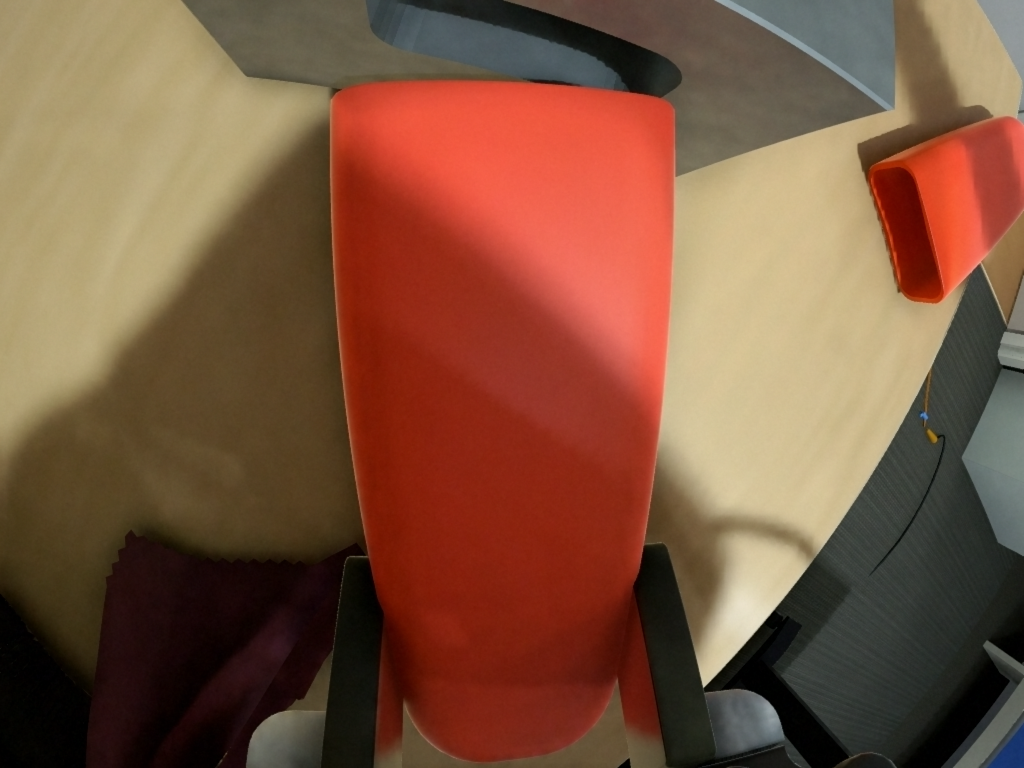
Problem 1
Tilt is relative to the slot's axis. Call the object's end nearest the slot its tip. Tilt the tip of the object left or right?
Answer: Right

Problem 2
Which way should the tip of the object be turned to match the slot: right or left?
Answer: Right

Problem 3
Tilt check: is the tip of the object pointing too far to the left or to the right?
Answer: left

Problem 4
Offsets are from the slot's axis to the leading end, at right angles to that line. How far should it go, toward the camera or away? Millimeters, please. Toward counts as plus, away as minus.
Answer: -3.4 mm

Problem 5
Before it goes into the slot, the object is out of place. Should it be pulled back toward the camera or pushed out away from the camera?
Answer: Pushed out

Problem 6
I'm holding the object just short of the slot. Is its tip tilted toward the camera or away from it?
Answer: Toward the camera.
